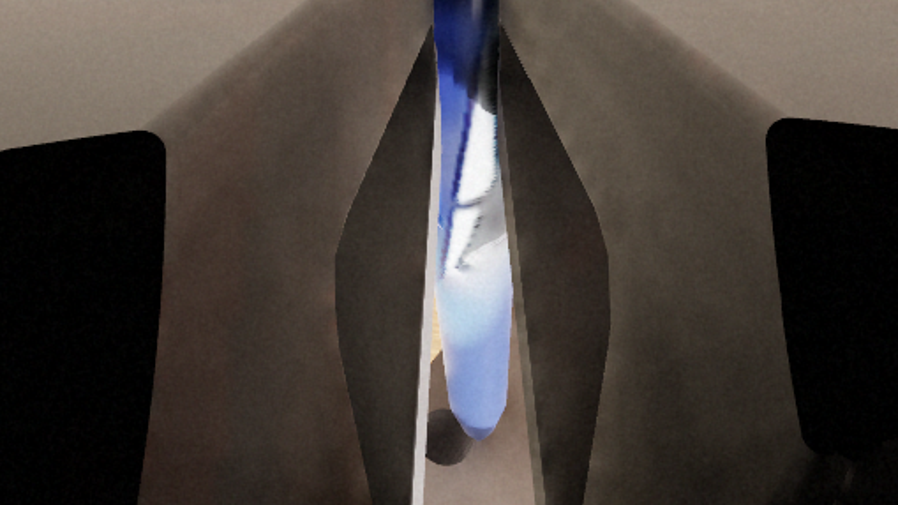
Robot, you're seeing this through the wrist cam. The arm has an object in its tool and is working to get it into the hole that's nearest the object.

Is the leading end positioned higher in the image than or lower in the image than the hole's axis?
Higher
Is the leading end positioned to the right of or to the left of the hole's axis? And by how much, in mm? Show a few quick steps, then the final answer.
Leading end at (479, 435), hole at (445, 436)
Gap along the axis ≈ 0.5 mm
Pushed straight in, it lands at (478, 436)
Its miss has a component of 33.3 px to the right
Scale that way ≈ 4.59 px/mm
Offset = 33.3 / 4.59 = 7.3 mm
Final answer: Right, 7.3 mm
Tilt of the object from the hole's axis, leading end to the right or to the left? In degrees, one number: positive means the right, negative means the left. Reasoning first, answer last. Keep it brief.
Leading end at (479, 435)
50 mm back along its center line: (475, 331)
If it were straight, that would be at (551, 327)
The difference has a component of 73.8 px to the left
At about 5.79 px/mm, that's 73.8 / 5.79 = 12.7 mm
Its tail end leans asin(12.7 / 50) = 15° that way, so its leading end points to the right
Final answer: 15
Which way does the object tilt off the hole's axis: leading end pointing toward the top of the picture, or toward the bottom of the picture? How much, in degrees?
Up, 2 degrees
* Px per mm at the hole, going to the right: 4.6
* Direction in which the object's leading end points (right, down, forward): [-0.02, 0.58, 0.81]
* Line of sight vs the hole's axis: 24 degrees
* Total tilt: 15 degrees
